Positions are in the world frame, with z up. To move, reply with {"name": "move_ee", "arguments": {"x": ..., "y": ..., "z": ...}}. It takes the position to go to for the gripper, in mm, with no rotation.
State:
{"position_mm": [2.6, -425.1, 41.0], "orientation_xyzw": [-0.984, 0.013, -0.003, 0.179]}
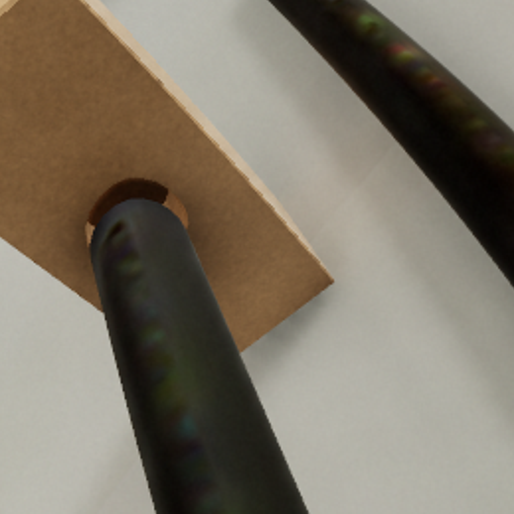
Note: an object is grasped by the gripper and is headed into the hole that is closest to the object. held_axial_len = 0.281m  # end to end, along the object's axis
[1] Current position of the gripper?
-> [2.6, -425.1, 41.0]

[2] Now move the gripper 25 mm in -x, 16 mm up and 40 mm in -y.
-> {"name": "move_ee", "arguments": {"x": -22.4, "y": -465.1, "z": 57.0}}
